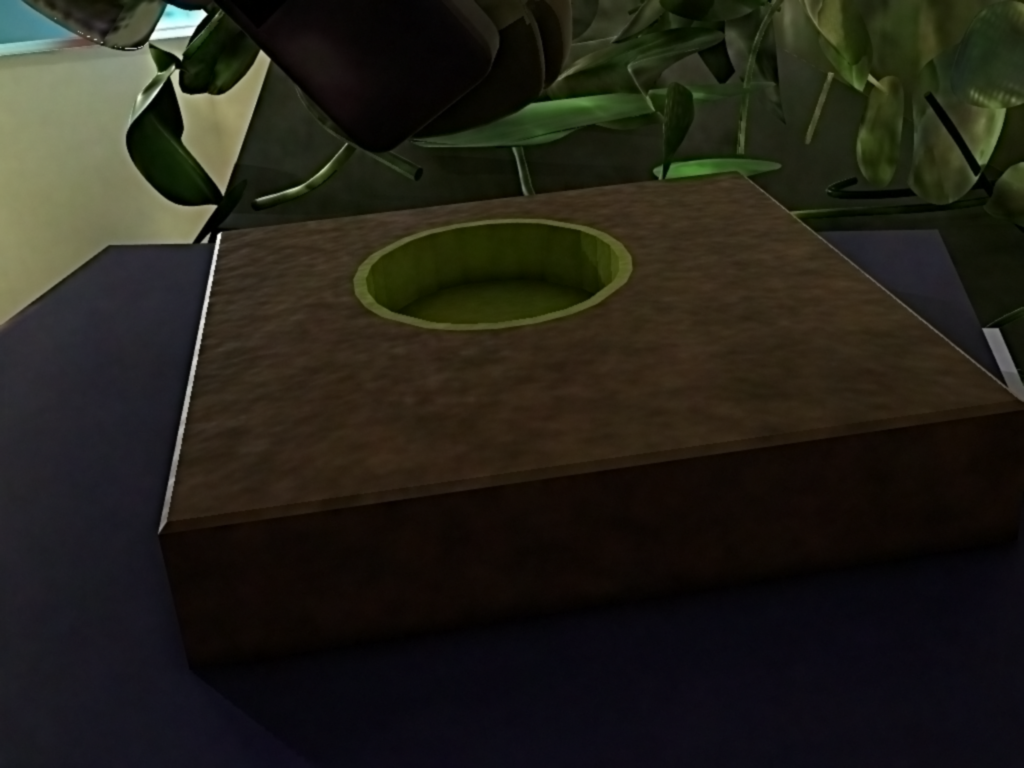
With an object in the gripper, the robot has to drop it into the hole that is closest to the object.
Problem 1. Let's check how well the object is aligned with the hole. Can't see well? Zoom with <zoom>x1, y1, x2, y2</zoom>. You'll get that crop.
<zoom>300, 10, 780, 490</zoom>
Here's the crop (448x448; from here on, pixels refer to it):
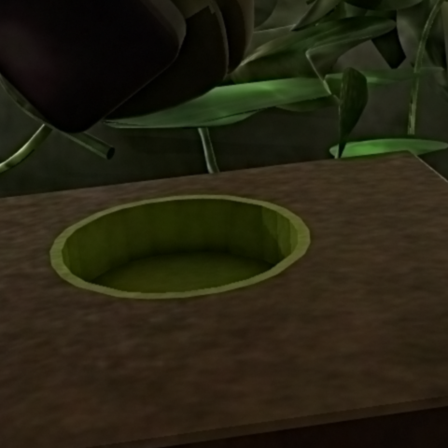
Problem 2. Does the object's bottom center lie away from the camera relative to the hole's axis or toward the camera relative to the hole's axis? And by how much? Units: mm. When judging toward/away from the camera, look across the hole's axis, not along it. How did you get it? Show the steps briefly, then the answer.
Bottom at (141, 68), hole at (179, 240)
Gap along the axis ≈ 26.6 mm
Pushed straight in, it lands at (157, 235)
Its miss has a component of 7.4 px away from the camera
Scale that way ≈ 2.14 px/mm
Offset = 7.4 / 2.14 = 3.5 mm
So: away, 3.5 mm
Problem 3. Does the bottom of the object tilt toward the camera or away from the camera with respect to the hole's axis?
away
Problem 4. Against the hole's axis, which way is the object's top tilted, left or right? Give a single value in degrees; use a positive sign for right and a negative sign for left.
-7
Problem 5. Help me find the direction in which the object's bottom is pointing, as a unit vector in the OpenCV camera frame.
[0.17, 0.77, 0.62]
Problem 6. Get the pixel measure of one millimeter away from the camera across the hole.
2.2
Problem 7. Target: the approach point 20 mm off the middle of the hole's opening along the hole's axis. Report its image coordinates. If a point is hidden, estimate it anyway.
(168, 115)
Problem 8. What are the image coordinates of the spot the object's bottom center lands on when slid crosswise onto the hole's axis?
(164, 71)
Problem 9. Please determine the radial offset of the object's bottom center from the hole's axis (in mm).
4.9 mm
